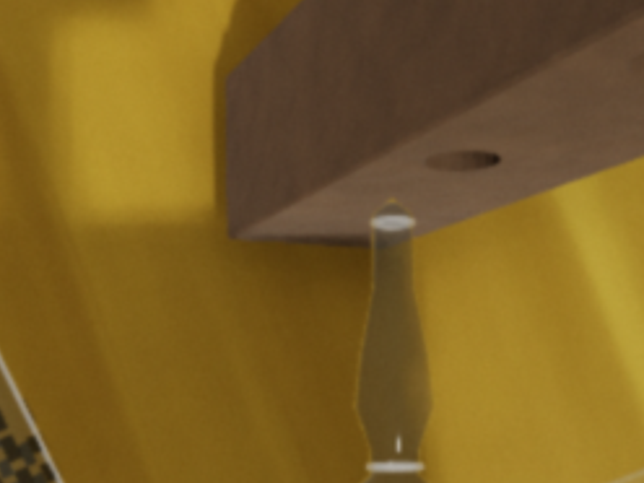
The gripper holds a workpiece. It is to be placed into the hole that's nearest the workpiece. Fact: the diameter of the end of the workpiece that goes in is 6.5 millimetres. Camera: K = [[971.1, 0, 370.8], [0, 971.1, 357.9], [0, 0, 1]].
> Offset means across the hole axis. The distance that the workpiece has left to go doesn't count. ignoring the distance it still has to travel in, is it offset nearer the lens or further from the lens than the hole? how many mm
further from the lens, 5 mm
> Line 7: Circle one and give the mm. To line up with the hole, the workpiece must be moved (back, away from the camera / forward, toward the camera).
Forward, toward the camera, 5 mm
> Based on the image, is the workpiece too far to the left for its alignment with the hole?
Yes
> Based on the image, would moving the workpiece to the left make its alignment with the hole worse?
Yes
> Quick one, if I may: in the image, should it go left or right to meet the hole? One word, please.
right
